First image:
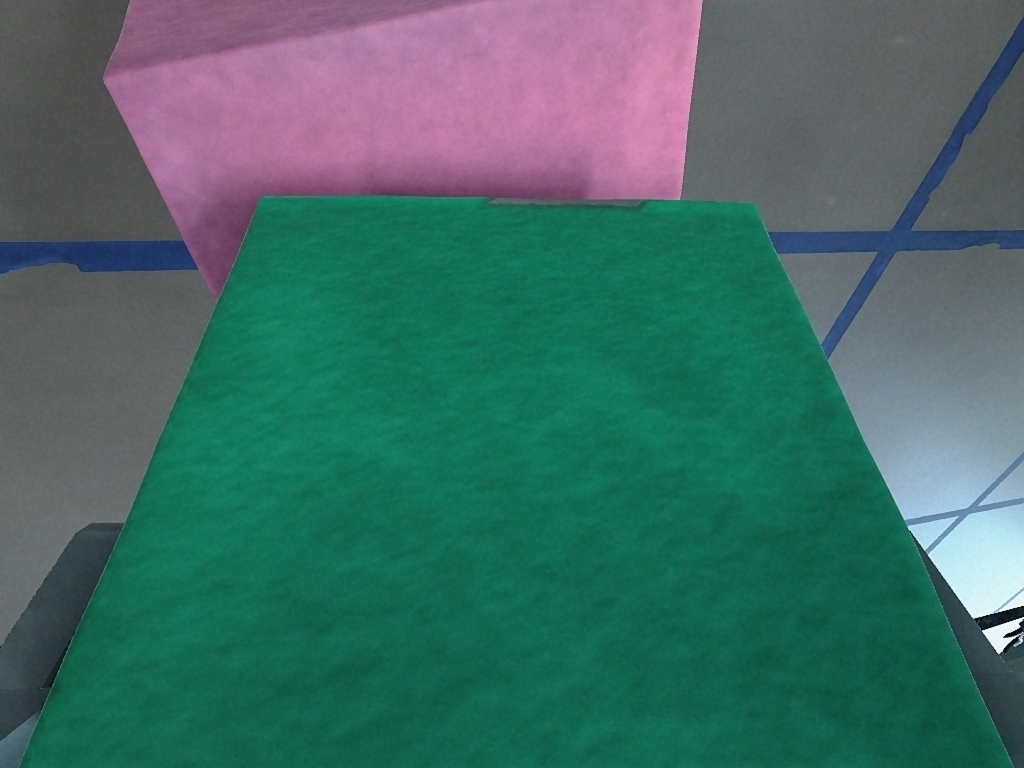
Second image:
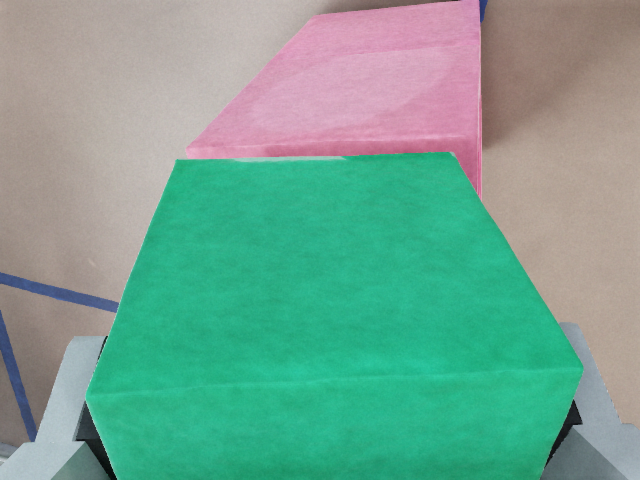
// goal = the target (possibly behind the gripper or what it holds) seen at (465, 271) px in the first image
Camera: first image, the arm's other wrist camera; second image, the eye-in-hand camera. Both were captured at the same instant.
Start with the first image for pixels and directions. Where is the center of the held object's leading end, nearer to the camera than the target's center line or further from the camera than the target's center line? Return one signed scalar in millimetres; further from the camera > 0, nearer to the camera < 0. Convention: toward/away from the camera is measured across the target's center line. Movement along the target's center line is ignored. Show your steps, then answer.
The first image: leading end at (505, 391), target at (465, 271)
The second image: leading end at (317, 277), target at (338, 267)
Let g be the gap along the axis, d the offset away from the first image's camera, and s the offset to the right in the first image
s ≈ -1.1 mm
In the first image it looks 14.6 mm out along the axis: 0.61 g + 0.79 d + 0.01 s = 14.6
In the second image it looks 3.1 mm out along the axis: 0.64 g - 0.65 d + 0.41 s = 3.1
Solving: g = 13.6 mm, d = 8.0 mm
Answer: 8.0
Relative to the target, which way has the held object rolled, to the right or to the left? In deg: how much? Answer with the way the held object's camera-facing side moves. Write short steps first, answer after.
Across its leading end, its midline runs from (304, 392) to (699, 390)
Matched to the target, that would run from (310, 409) to (704, 372)
So it's rolled about 7° to the right
Answer: 7° right
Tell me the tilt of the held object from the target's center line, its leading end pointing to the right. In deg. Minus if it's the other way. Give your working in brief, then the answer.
Leading end at (505, 391)
30 mm back along its center line: (519, 638)
If it were straight, that would be at (600, 623)
The difference has a component of 80.0 px to the left
At about 11.31 px/mm, that's 80.0 / 11.31 = 7.1 mm
Its rear end leans asin(7.1 / 30) = 14° that way, so its leading end points to the right
Answer: 14
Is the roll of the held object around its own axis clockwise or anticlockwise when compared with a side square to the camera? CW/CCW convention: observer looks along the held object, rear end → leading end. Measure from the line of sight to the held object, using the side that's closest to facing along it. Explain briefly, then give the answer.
Across its leading end, its midline runs from (304, 392) to (699, 390)
Square to the camera, that would run from (307, 402) to (702, 380)
So it's rolled about 4° clockwise
Answer: clockwise
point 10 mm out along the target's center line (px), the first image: (487, 322)
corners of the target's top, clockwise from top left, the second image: (181, 146), (478, 135), (476, 373), (244, 356)
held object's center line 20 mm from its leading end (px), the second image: (318, 353)
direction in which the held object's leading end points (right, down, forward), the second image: [-0.01, -0.56, 0.83]
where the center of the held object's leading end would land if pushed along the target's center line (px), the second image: (332, 237)
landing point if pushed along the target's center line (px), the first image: (476, 319)
